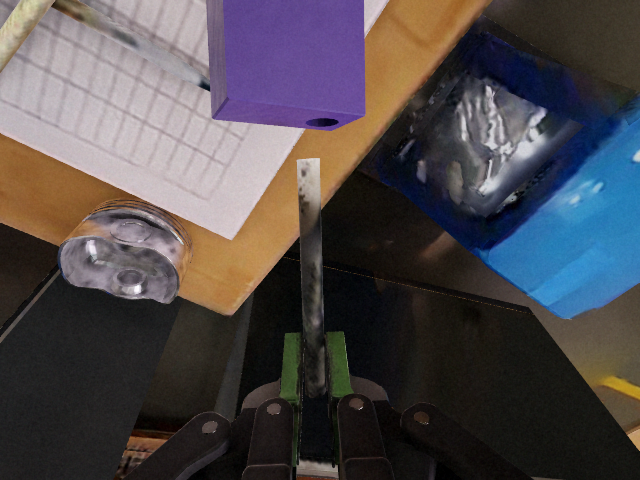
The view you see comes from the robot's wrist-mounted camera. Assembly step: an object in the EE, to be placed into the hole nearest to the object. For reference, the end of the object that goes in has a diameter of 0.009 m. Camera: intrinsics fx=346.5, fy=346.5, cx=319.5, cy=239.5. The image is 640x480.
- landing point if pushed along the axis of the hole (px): (307, 124)
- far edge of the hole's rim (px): (321, 126)
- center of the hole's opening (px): (322, 122)
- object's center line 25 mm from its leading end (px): (310, 222)

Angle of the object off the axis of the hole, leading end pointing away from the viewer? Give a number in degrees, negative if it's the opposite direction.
-5

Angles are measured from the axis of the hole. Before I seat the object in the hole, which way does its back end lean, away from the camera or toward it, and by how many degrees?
Away from the camera, by 5 degrees.
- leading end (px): (308, 158)

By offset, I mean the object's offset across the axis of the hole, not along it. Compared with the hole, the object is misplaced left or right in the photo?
Left

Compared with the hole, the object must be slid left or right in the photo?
Right
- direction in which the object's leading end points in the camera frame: [-0.03, -0.98, -0.17]
